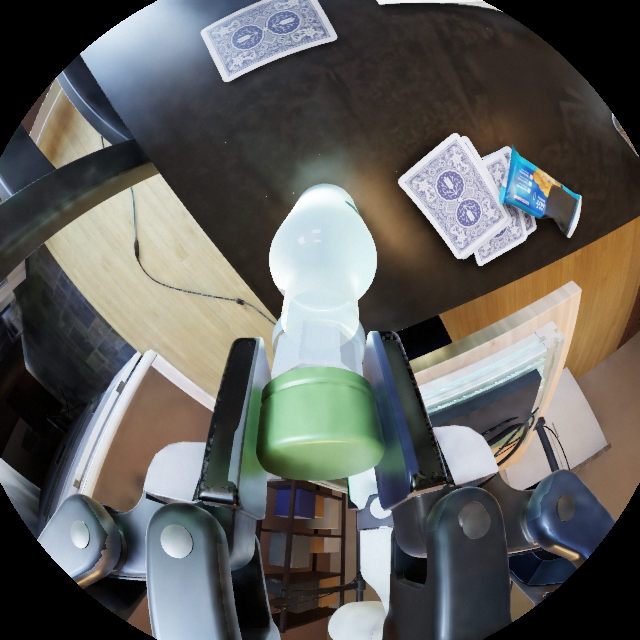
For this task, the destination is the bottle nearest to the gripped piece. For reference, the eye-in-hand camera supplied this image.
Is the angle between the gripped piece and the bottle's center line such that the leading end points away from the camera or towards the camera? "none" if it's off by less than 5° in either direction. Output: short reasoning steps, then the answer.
Leading end at (317, 403)
10 mm back along its center line: (319, 440)
If it were straight, that would be at (315, 440)
The difference has a component of 0.5 px towards the camera
At about 1.71 px/mm, that's 0.5 / 1.71 = 0.3 mm
Its tail end leans asin(0.3 / 10) = 2° that way, so its leading end points away from the camera
Final answer: none

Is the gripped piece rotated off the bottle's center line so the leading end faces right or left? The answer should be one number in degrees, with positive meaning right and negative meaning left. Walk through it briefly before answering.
Leading end at (317, 403)
10 mm back along its center line: (319, 440)
If it were straight, that would be at (315, 440)
The difference has a component of 3.7 px right
At about 4.61 px/mm, that's 3.7 / 4.61 = 0.8 mm
Its tail end leans asin(0.8 / 10) = 5° that way, so its leading end points left
Final answer: -5

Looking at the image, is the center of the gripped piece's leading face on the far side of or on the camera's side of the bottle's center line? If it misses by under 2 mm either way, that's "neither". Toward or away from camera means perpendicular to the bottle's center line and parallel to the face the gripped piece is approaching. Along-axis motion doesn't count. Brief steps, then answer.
Leading end at (317, 403), bottle at (316, 388)
Gap along the axis ≈ 1.9 mm
Pushed straight on, it lands at (317, 396)
Its miss has a component of 7.5 px away from the camera
Scale that way ≈ 2.29 px/mm
Offset = 7.5 / 2.29 = 3.3 mm
Final answer: far side
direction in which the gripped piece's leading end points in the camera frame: [-0.05, -0.61, 0.79]
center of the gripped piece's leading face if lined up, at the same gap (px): (316, 395)
